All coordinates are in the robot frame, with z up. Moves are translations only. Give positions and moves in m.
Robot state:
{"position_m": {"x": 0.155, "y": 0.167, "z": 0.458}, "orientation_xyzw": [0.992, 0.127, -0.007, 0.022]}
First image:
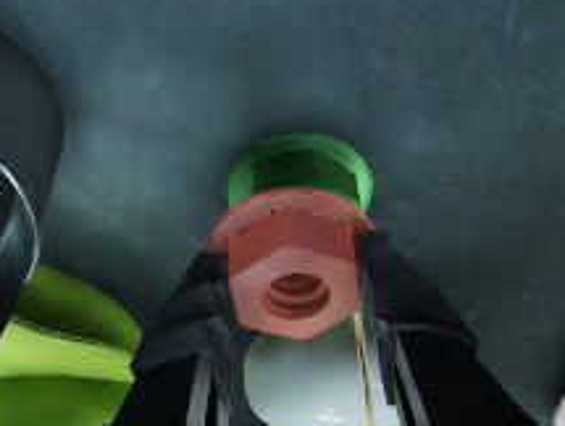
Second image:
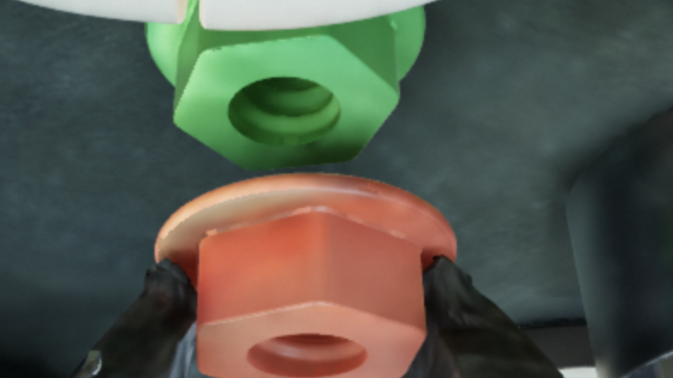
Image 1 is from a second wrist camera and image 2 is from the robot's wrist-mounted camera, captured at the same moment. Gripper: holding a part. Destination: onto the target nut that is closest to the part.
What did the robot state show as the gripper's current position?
{"x": 0.155, "y": 0.167, "z": 0.458}
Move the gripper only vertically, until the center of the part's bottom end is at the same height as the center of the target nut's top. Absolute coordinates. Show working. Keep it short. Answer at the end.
Now at {"x": 0.155, "y": 0.167, "z": 0.458}
Move by {"x": 0.000, "y": 0.000, "z": -0.014}
x: 0.155 + 0.000 = 0.155
y: 0.167 + 0.000 = 0.167
z: 0.458 - 0.014 = 0.444
Final answer: {"x": 0.155, "y": 0.167, "z": 0.444}
